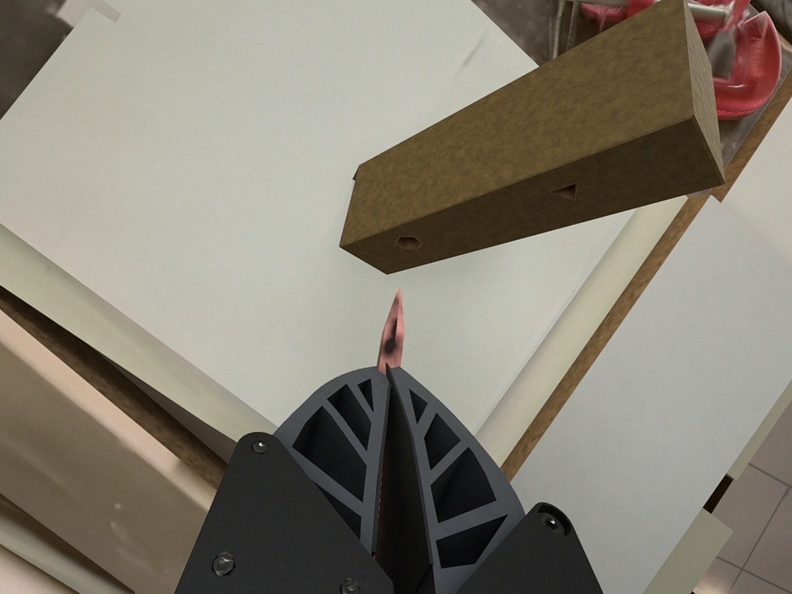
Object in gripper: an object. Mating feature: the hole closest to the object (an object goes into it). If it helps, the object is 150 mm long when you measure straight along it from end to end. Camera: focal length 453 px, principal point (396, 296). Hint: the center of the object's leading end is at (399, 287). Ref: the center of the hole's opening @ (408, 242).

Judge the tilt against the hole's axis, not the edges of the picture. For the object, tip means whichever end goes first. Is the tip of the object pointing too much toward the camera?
No
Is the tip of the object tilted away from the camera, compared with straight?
Yes
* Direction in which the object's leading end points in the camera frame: [0.11, -0.72, 0.69]
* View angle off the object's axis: 45.2°
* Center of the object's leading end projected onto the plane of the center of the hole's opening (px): (408, 239)
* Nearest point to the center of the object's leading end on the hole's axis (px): (400, 290)
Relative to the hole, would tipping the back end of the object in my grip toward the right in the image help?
No
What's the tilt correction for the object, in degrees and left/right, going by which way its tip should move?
1.7° right
